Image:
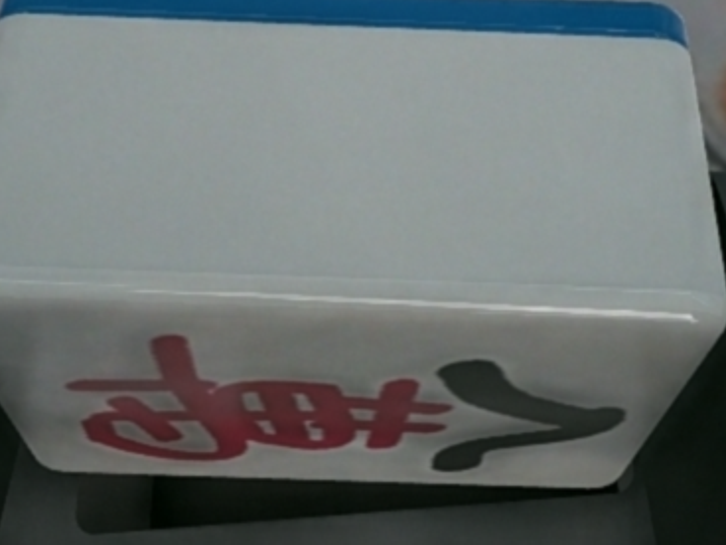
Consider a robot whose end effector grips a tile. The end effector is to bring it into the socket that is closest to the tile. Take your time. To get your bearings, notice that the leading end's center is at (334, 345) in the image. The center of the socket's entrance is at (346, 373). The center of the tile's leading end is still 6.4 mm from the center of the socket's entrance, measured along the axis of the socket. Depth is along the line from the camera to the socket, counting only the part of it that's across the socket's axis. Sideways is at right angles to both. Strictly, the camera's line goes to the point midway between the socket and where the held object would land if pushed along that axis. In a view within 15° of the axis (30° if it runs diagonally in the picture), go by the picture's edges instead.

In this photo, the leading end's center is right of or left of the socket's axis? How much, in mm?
0.0 mm

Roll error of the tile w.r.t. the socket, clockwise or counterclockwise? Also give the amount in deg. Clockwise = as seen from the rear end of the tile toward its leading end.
Clockwise, 3 degrees

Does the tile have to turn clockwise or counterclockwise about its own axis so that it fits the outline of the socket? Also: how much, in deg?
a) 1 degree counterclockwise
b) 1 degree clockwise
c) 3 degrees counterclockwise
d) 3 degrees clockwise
c

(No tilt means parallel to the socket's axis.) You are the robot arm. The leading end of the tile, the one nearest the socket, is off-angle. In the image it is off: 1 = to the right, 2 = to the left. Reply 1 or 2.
2

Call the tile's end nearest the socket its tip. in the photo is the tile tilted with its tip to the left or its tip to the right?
left

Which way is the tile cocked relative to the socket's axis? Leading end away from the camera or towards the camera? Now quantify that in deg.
Away, 5 degrees

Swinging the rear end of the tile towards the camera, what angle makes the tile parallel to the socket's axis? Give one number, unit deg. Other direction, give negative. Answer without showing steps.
-5

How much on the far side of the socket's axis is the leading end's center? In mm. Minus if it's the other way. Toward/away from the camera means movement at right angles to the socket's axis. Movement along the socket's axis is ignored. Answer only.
-0.3

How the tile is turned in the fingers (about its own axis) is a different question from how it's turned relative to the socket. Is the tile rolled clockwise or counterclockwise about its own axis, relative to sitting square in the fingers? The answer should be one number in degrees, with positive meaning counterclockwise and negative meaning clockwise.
-1
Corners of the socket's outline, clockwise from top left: (101, 273), (593, 225), (637, 491), (73, 536)
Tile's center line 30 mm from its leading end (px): (338, 149)
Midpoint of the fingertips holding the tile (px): (335, 308)
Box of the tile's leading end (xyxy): [39, 214, 615, 494]
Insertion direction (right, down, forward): [0.13, 0.58, 0.80]
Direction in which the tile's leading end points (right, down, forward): [-0.04, 0.57, 0.82]
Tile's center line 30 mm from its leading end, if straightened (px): (249, 144)
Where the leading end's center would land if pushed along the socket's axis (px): (347, 375)
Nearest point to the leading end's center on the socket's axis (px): (333, 343)
